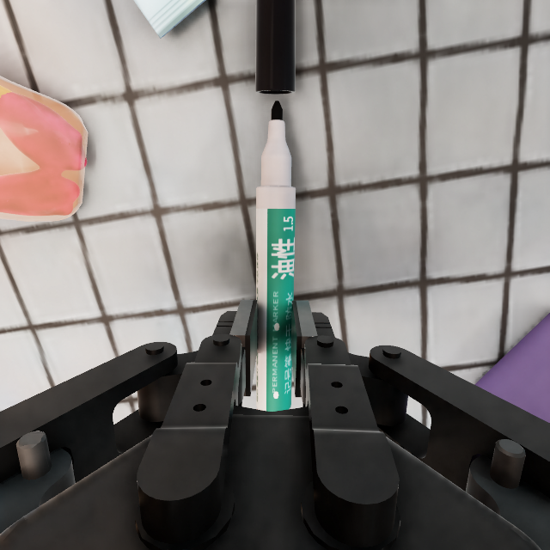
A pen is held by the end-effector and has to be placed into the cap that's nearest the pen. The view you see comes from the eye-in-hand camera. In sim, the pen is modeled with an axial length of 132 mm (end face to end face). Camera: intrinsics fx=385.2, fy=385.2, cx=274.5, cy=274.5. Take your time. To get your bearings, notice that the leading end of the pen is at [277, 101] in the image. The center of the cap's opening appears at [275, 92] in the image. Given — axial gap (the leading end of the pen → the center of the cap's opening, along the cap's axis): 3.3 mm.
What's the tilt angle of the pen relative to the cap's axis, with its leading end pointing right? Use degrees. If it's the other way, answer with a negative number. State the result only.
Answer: 0.5

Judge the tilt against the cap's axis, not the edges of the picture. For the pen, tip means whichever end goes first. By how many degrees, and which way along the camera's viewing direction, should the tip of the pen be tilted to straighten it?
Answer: 10.0° toward the camera

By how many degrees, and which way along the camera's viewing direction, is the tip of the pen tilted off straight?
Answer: 10.0° away from the camera

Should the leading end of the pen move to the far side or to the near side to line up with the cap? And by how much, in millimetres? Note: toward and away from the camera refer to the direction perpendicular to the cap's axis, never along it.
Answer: Can't tell exactly from this view: somewhere between 7.0 mm to the near side and 8.0 mm to the far side. A closer look or another angle would help.

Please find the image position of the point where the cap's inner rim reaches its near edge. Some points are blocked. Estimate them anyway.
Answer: [275, 90]

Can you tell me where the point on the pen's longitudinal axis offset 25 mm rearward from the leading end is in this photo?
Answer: [276, 170]

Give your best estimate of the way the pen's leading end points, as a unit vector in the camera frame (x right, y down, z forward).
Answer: [0.01, -0.99, -0.17]

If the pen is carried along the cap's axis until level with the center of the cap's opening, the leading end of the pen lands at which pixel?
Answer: [277, 91]

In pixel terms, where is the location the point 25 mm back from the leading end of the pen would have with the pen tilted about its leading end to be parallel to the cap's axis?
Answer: [276, 170]
